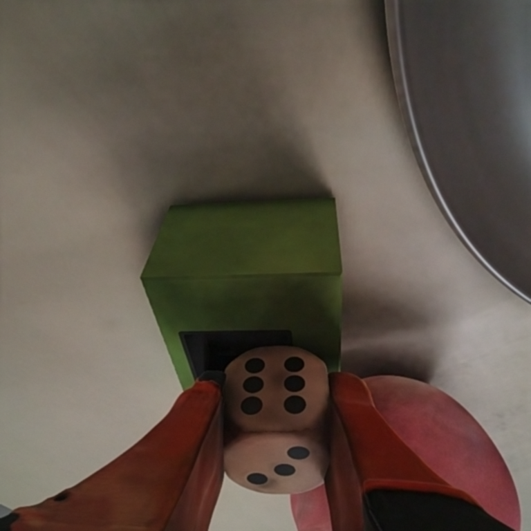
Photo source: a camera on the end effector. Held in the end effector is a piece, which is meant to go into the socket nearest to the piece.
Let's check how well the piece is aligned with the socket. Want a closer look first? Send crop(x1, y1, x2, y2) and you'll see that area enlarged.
crop(130, 230, 420, 520)
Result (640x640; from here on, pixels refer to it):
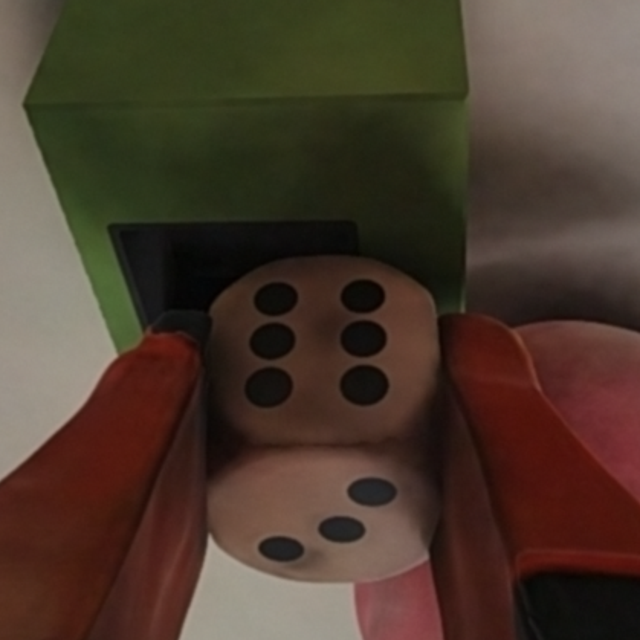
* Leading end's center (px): [329, 327]
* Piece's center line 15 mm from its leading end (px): [327, 424]
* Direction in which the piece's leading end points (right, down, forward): [0.04, -0.58, 0.81]
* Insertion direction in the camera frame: [0.07, -0.65, 0.76]
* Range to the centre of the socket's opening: 13.7 cm
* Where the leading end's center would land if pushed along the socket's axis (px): [330, 306]
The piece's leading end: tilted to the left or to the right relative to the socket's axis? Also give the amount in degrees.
Left, 1.1 degrees
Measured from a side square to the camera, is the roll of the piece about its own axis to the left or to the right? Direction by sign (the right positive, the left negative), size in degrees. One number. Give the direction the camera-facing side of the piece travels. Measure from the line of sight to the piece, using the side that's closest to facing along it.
-5.1
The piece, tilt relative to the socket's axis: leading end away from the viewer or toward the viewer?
Away
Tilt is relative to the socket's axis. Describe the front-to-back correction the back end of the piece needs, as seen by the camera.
Leaning away from the camera
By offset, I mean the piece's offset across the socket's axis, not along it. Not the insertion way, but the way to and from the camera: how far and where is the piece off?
0.7 mm too close to the camera
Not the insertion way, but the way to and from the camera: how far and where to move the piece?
0.7 mm farther from the camera
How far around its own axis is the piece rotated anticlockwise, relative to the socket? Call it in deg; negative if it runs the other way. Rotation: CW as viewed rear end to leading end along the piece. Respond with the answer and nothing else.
0.0
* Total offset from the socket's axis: 11.5 mm
